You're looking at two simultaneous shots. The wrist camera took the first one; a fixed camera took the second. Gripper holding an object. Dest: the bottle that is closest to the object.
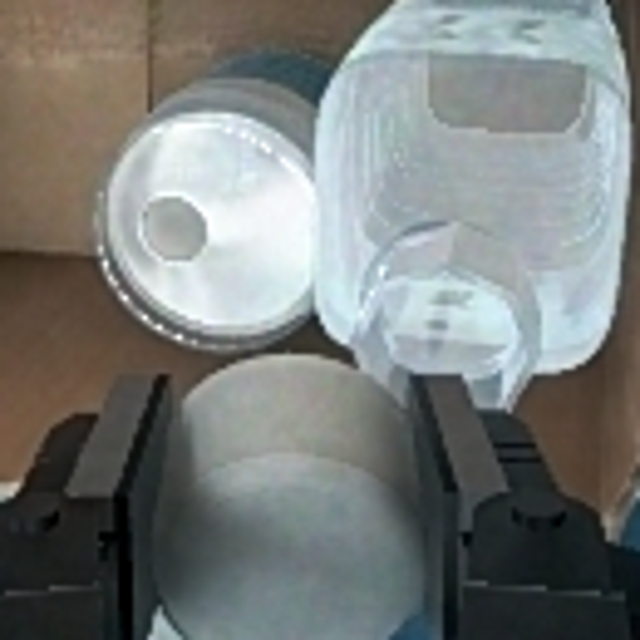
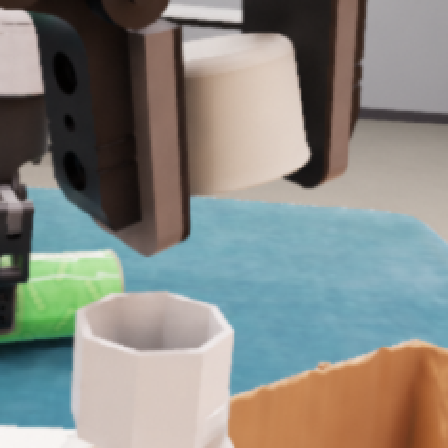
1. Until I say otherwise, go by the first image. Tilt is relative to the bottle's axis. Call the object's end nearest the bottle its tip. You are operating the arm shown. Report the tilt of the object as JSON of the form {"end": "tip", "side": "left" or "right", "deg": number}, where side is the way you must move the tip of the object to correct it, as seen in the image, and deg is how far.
{"end": "tip", "side": "right", "deg": 14}
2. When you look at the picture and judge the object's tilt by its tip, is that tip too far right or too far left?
The tip is too far left.
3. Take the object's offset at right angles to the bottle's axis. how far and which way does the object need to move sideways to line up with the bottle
14.3 mm right
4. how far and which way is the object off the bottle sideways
14.3 mm left
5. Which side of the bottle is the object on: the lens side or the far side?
the far side
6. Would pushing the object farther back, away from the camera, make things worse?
Yes
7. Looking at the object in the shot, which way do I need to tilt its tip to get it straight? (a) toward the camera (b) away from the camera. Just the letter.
b
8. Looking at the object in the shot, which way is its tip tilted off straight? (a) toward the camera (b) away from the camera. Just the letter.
a
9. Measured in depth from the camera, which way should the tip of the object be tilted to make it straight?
Away from the camera
